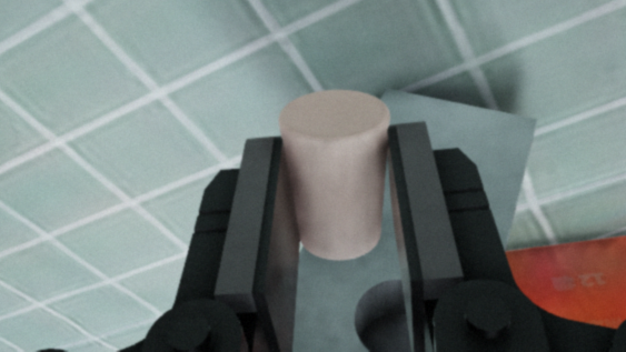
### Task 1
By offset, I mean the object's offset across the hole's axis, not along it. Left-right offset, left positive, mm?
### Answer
12.7 mm
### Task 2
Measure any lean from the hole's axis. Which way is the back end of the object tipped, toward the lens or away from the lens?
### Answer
Away from the lens
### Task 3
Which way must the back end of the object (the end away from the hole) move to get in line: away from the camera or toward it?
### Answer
Toward it
